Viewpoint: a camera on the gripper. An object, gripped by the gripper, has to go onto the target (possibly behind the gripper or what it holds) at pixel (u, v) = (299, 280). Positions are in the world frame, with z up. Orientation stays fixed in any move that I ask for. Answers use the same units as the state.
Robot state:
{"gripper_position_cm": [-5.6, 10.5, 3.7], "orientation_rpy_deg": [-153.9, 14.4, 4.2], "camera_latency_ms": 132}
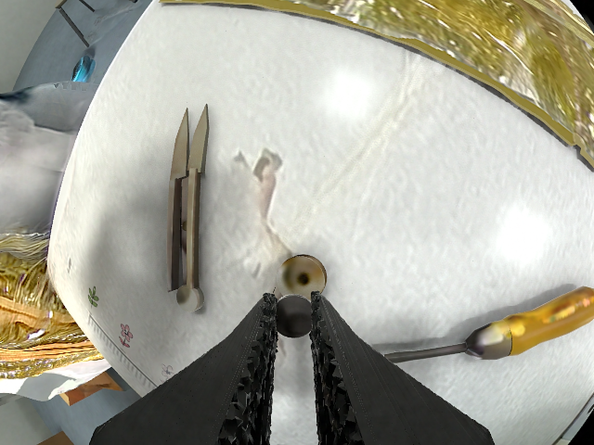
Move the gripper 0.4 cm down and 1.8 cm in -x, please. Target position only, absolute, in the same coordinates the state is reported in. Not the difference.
[-7.4, 10.5, 3.3]
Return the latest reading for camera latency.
132 ms
